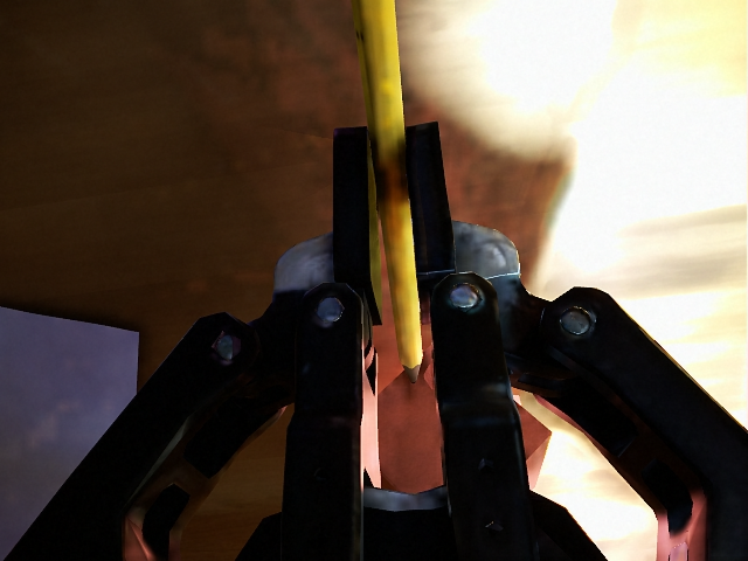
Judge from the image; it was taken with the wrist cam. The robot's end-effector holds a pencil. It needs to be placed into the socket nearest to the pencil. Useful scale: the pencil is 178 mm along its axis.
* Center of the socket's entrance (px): [441, 375]
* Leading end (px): [413, 381]
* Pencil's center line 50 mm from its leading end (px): [404, 296]
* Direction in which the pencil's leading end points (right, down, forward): [0.10, 0.59, 0.80]
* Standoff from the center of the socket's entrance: 1.2 mm
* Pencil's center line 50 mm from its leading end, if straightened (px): [402, 308]
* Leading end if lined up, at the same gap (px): [441, 373]
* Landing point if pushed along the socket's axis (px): [413, 383]
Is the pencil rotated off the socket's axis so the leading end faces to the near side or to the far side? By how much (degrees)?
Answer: Near side, 4.3 degrees
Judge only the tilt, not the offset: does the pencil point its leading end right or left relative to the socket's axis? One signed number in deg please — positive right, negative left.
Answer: -0.9
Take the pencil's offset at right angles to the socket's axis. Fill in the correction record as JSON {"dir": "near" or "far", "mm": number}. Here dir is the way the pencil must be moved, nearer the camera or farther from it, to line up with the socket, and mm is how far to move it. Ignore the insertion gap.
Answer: {"dir": "far", "mm": 1.9}
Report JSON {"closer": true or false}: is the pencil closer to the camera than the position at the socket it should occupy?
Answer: {"closer": true}
